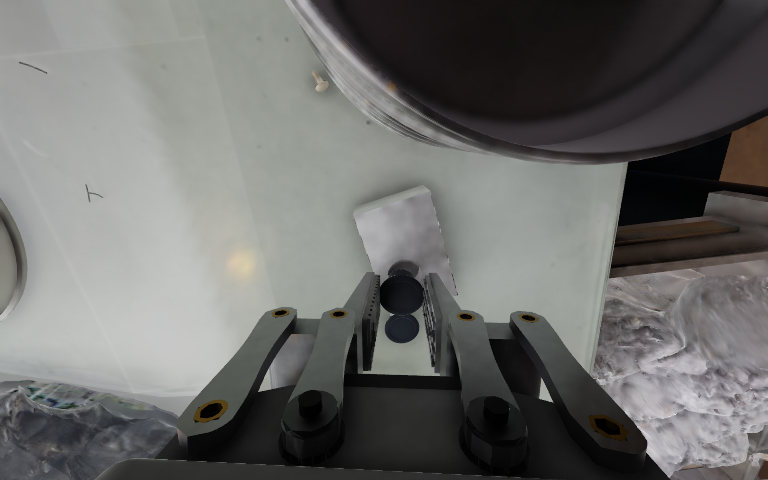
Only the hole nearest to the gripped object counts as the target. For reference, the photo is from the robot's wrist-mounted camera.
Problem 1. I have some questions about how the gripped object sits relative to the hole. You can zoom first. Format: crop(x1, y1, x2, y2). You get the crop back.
crop(340, 240, 440, 340)
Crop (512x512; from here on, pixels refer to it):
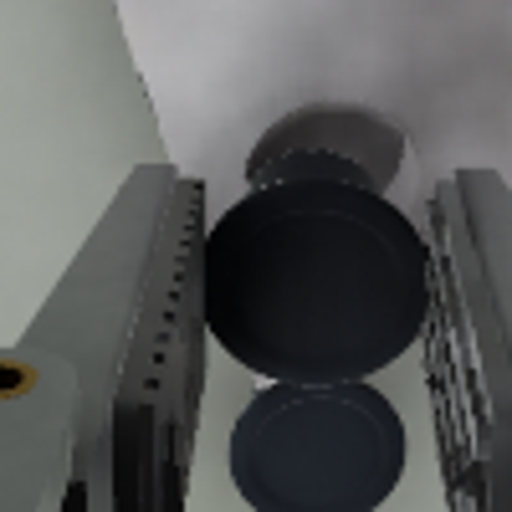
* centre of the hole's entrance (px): (331, 181)
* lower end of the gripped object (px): (313, 210)
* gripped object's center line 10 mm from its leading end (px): (313, 255)
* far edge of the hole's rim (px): (350, 256)
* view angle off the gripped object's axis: 29°
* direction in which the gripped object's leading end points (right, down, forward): [0.05, -0.36, 0.93]
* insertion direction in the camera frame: [-0.06, -0.33, 0.94]
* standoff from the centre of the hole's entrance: 11.4 mm
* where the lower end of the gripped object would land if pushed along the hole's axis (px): (303, 167)
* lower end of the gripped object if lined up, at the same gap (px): (343, 225)
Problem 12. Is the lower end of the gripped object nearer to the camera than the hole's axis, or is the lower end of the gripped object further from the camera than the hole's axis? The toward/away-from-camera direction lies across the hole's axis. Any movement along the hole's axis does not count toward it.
nearer
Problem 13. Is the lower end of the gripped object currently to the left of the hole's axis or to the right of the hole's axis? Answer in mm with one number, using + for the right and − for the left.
-2.9
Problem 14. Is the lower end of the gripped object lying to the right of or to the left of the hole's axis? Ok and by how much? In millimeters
2.9 mm left
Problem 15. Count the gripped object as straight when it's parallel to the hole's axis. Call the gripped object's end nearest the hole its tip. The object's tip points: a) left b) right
b
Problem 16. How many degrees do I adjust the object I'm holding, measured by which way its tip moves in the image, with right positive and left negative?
-7°
